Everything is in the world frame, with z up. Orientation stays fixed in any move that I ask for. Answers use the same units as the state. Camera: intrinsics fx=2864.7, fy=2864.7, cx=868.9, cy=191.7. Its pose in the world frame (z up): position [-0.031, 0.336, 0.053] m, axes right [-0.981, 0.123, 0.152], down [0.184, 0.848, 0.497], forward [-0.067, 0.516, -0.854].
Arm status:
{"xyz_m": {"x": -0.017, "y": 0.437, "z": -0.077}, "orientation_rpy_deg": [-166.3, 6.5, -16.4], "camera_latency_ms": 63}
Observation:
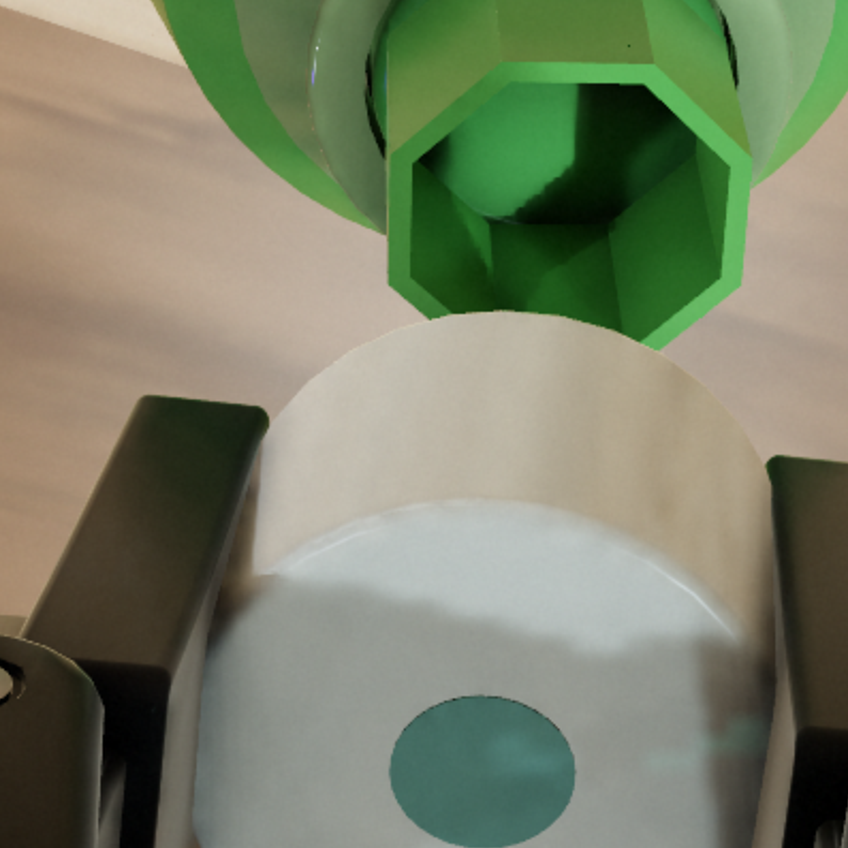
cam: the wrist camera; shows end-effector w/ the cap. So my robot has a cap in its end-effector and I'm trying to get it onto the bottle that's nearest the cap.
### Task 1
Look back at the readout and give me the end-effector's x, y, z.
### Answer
{"x": -0.017, "y": 0.437, "z": -0.077}
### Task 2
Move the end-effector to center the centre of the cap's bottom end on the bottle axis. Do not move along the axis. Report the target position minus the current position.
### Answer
{"x": -0.005, "y": -0.001, "z": 0.000}
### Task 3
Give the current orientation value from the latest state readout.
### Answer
[-166.3, 6.5, -16.4]
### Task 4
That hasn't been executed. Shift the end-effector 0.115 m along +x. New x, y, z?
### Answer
{"x": 0.098, "y": 0.437, "z": -0.077}
